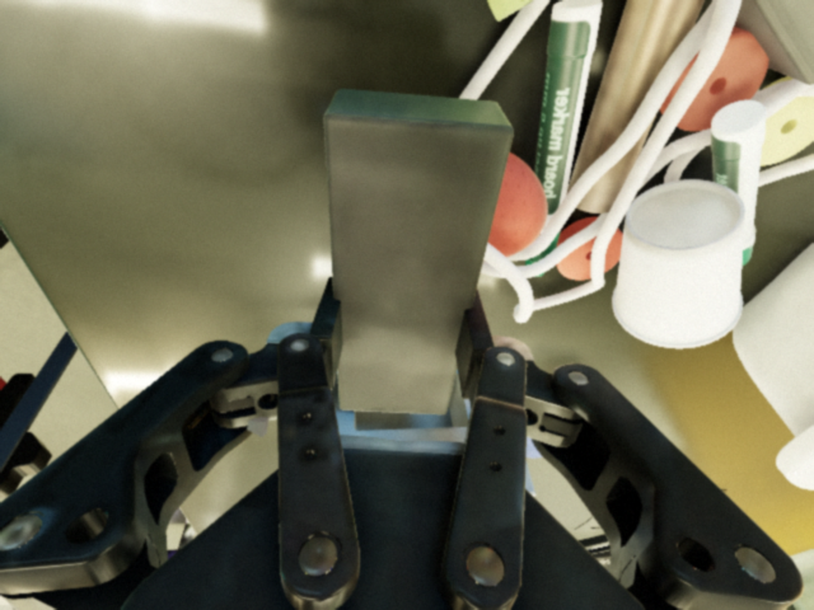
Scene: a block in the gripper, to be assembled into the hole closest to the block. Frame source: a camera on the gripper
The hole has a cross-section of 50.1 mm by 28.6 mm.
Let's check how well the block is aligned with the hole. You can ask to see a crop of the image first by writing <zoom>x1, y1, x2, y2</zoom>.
<zoom>140, 60, 620, 540</zoom>
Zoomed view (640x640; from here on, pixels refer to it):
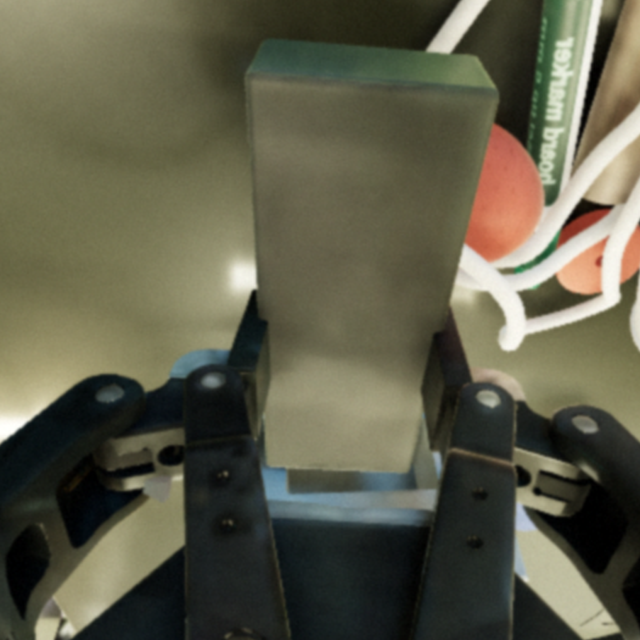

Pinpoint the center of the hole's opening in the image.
(360, 453)

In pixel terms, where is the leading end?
(339, 440)

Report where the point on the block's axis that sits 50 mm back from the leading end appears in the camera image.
(349, 331)

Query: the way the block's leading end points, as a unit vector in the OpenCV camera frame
[-0.08, 0.76, 0.65]

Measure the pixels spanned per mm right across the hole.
2.9

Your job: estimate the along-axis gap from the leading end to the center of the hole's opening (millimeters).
1.3 mm

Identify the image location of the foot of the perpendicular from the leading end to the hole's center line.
(360, 451)

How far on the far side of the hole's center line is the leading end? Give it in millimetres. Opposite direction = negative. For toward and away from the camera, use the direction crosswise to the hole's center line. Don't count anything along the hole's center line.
3.2

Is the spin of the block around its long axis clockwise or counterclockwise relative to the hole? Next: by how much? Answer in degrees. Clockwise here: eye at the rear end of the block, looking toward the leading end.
clockwise, 4.8 degrees

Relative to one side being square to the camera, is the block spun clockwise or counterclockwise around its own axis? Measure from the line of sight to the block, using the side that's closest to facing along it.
counterclockwise

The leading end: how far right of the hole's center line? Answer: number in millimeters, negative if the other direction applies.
-7.7

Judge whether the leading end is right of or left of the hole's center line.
left

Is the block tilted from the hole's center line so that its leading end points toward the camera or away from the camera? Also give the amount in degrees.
toward, 4.1 degrees

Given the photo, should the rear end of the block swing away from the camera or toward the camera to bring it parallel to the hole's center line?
toward
